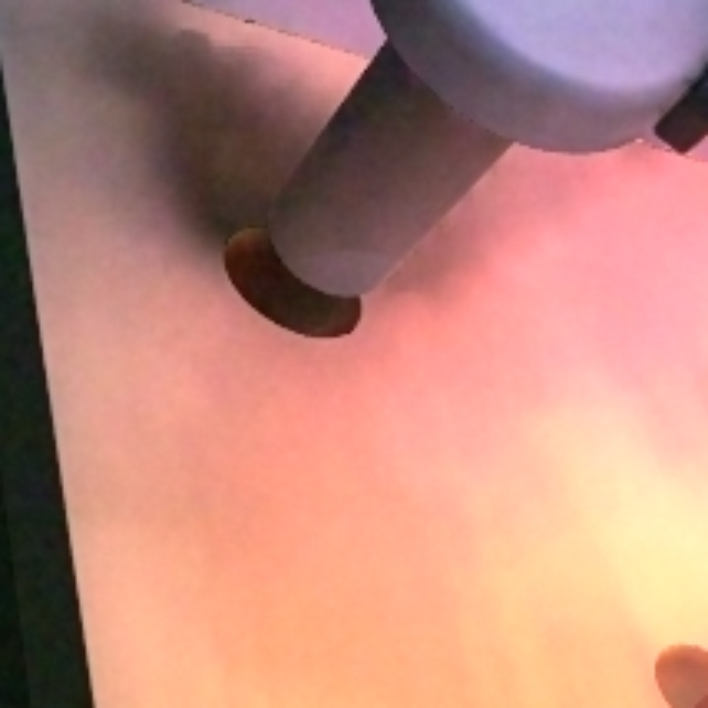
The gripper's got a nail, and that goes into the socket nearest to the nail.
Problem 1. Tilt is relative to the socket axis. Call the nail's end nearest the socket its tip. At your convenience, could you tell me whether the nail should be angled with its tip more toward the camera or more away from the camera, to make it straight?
Toward
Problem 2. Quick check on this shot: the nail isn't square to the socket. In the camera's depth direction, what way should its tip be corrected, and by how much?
Toward the camera, 17°
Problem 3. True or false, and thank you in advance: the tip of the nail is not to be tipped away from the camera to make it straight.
True
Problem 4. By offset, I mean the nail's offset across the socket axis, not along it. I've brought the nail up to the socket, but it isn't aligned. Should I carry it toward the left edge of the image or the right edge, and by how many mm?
The left edge, 0.8 mm
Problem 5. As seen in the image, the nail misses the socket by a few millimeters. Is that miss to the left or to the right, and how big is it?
To the right, 0.8 mm
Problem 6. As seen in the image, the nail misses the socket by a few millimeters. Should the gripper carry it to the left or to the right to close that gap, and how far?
To the left, 0.8 mm
